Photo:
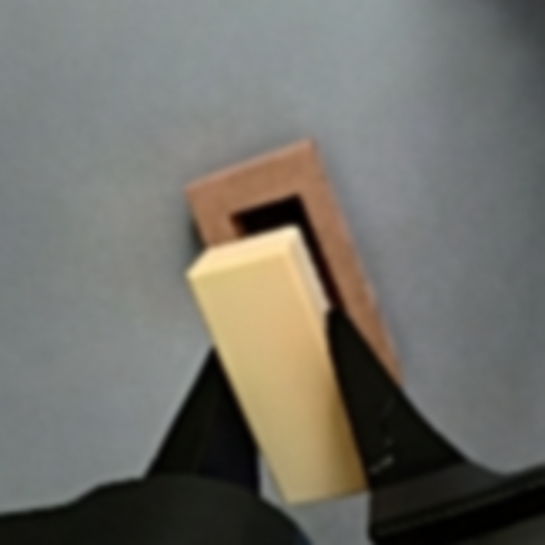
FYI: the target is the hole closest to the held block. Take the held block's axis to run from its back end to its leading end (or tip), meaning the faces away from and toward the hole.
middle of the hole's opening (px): (297, 286)
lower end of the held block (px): (297, 351)
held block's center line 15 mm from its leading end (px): (291, 376)
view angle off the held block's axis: 22°
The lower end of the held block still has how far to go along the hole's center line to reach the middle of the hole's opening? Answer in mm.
Can't tell exactly from this far: about 79 to 106 mm. A closer look would help.
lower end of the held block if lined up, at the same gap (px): (265, 392)
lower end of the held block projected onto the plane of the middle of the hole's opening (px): (320, 256)
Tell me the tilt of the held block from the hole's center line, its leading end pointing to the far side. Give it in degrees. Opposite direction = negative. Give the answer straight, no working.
2
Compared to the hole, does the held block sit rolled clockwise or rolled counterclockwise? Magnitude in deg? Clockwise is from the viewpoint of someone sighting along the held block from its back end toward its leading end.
1° clockwise
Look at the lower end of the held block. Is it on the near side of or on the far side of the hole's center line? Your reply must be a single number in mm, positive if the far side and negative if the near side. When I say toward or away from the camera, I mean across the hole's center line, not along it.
-12.7
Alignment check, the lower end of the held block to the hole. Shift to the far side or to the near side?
far side
